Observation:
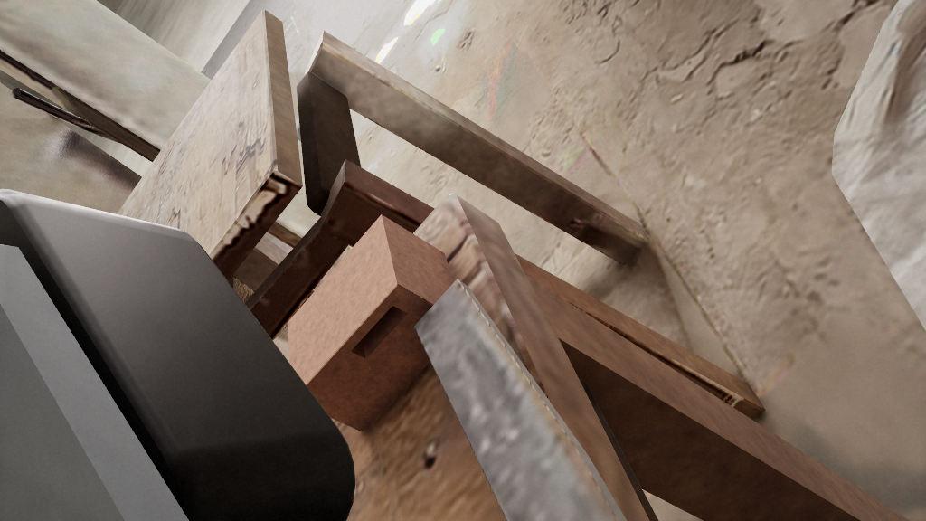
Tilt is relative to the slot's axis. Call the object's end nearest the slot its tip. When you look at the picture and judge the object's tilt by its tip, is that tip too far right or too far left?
The tip is too far left.

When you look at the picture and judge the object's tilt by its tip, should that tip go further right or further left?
The tip should go further right.

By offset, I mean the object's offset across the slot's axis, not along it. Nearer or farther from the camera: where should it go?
farther

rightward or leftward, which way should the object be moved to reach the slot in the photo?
leftward

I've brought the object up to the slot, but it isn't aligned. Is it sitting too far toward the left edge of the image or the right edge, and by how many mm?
The right edge, 20.7 mm

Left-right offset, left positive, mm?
-20.7 mm

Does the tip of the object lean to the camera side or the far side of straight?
It leans to the far side, by 7°.

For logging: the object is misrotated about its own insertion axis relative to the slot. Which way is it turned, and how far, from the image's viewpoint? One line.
clockwise 8 degrees
